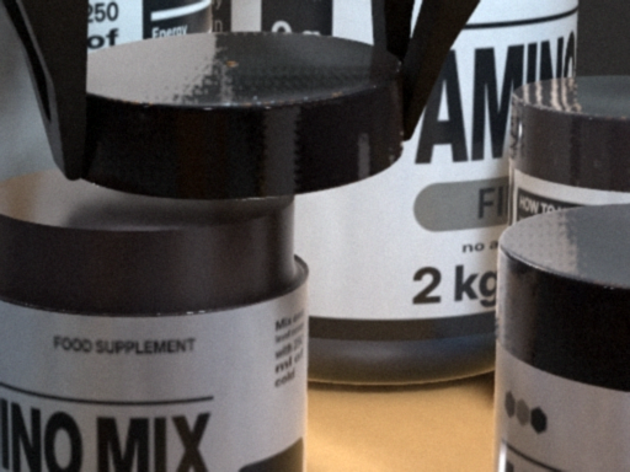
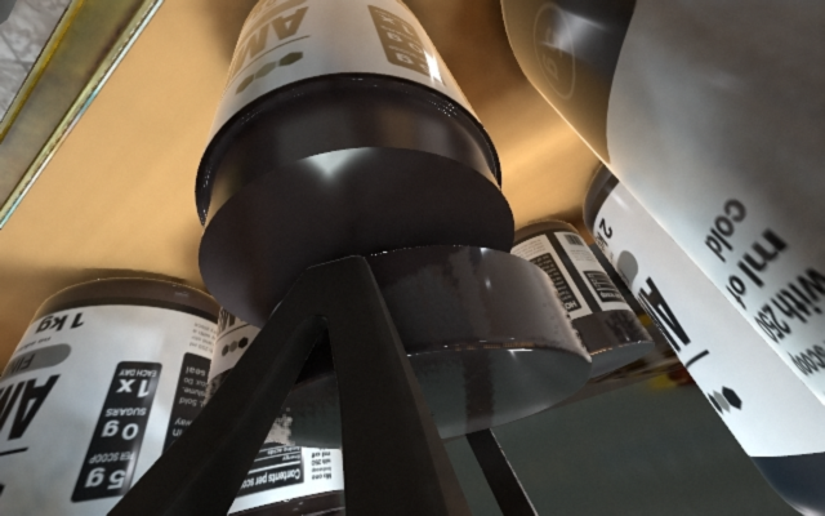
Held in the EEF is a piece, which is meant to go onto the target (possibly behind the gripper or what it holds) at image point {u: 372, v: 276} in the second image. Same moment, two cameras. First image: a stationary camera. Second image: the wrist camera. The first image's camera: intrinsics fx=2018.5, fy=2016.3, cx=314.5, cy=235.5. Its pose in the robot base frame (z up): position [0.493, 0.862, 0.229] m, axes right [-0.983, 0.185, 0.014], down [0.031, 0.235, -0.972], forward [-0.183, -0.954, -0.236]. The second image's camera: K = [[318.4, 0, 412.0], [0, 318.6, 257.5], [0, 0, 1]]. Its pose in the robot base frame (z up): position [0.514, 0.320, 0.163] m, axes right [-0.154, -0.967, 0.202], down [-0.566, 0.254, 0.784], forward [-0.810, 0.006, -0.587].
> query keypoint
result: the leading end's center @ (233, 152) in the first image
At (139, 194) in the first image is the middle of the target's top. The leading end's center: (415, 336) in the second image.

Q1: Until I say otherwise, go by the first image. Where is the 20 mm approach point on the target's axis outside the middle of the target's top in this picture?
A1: (139, 121)
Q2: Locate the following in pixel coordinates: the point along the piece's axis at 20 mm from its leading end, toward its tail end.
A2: (231, 80)
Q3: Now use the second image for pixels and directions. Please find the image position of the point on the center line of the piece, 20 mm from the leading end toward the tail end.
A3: (425, 398)
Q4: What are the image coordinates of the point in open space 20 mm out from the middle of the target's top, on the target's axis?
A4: (382, 342)
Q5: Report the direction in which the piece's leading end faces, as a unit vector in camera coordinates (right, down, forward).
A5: [-0.14, -0.77, 0.62]
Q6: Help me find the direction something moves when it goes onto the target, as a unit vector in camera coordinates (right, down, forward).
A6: [-0.20, -0.78, 0.59]
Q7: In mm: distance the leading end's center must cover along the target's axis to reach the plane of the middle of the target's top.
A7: 10 mm
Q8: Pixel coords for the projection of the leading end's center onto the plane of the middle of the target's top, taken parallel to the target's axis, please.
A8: (410, 310)
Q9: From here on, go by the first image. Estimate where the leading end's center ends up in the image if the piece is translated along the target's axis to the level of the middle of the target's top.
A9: (233, 186)
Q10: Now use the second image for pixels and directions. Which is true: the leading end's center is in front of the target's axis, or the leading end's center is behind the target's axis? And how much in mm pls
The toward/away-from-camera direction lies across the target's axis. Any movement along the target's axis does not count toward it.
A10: behind, 26 mm
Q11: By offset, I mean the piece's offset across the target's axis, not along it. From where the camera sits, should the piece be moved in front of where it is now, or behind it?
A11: in front
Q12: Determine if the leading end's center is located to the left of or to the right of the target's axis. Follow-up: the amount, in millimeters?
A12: right, 10 mm
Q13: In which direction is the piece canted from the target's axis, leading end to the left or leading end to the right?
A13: right
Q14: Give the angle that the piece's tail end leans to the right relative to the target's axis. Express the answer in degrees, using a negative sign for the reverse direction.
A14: -4
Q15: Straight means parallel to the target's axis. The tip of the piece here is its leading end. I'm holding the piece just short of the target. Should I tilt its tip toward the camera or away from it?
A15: Toward the camera.
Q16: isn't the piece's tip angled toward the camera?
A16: no
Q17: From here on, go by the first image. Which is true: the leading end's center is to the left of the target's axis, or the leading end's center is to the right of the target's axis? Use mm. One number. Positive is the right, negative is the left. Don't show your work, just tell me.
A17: 25
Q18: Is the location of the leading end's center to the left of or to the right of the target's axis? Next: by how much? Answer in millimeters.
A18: right, 25 mm
